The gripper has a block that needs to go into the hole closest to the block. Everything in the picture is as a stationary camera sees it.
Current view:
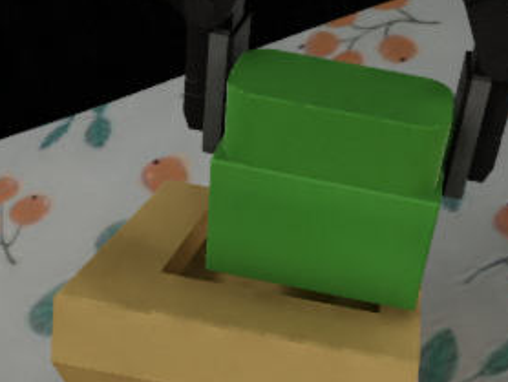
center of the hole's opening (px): [286, 251]

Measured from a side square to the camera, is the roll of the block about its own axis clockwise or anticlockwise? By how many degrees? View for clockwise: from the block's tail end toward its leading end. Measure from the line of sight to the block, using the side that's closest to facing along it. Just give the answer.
clockwise, 4°
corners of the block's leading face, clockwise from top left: [253, 157], [428, 191], [414, 312], [204, 269]
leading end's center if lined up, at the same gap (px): [292, 215]
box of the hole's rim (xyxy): [160, 201, 390, 313]
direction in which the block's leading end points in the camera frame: [-0.12, 0.79, 0.60]
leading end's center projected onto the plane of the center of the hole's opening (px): [320, 263]

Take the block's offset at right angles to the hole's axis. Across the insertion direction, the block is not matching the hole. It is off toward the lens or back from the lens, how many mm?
Toward the lens, 5.8 mm.

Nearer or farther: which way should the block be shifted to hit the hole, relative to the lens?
Farther

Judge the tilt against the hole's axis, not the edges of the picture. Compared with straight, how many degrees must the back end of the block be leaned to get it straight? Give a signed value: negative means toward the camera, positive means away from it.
+16°

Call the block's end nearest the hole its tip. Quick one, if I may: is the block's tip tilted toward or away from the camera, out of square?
Away
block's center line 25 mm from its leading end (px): [336, 162]

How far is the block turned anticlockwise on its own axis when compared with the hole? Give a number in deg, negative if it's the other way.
-1
